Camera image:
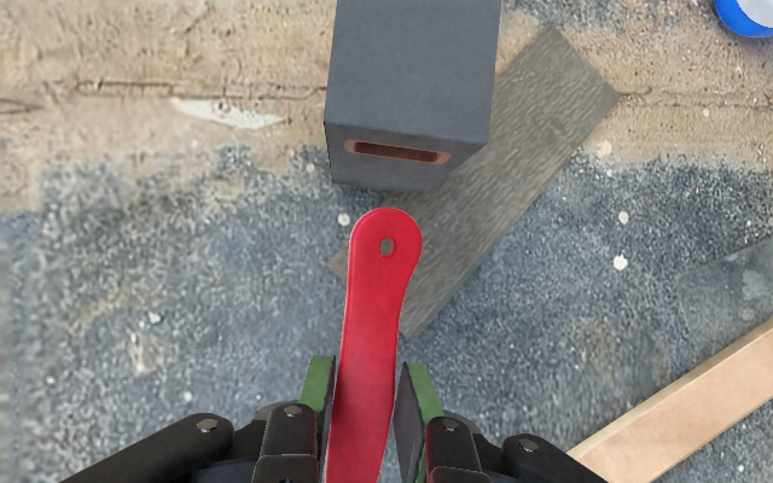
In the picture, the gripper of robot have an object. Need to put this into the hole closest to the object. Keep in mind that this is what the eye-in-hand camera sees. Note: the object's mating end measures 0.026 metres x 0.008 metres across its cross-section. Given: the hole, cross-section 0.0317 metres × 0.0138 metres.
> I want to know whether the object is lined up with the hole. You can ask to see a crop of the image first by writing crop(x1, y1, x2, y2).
crop(170, 3, 650, 483)
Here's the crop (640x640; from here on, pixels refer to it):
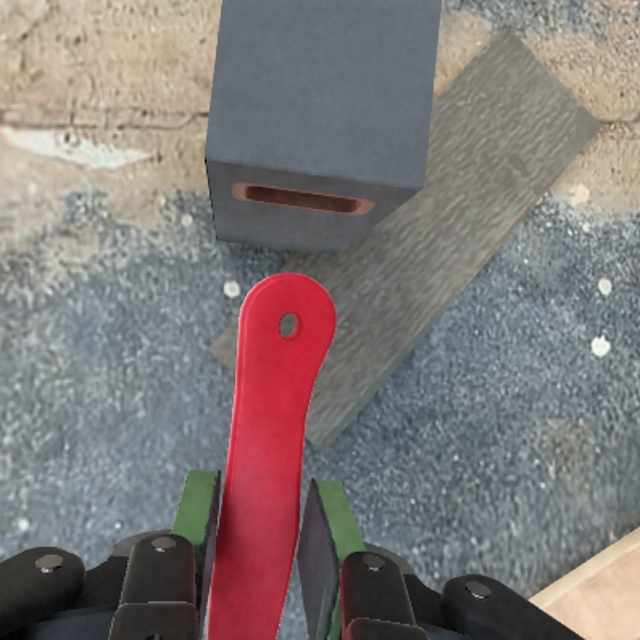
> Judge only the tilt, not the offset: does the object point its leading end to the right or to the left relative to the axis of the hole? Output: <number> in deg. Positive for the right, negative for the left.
2
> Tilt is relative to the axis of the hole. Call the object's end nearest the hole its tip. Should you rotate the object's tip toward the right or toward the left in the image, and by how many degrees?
Toward the left, 2°
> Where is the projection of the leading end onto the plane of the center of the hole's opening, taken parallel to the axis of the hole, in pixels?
(303, 197)
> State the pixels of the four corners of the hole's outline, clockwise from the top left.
(245, 184), (365, 201), (352, 213), (243, 199)
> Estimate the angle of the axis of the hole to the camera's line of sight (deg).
74°
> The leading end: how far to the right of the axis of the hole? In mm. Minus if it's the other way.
0.2
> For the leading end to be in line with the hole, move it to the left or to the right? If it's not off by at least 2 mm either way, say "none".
none
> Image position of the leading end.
(295, 273)
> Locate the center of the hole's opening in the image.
(302, 200)
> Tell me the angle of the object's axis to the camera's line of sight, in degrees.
88°
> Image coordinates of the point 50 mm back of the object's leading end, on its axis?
(270, 455)
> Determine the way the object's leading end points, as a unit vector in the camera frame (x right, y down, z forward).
[0.14, -0.99, -0.06]
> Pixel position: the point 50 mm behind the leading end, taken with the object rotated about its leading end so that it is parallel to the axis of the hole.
(275, 461)
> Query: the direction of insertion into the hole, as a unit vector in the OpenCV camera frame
[0.11, -0.99, 0.05]
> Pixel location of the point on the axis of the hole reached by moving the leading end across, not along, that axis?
(294, 274)
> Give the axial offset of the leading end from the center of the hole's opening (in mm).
20.7 mm
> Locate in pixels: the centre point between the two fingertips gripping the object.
(260, 515)
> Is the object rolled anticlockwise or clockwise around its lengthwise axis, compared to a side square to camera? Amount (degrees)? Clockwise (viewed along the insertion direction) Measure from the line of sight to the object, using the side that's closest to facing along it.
clockwise, 11°
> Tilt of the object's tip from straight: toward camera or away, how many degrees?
Toward, 6°
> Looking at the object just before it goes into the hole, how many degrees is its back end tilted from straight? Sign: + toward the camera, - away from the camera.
-6°
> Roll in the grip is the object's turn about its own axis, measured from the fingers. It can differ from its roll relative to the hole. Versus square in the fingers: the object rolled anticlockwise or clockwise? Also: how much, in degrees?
clockwise, 7°
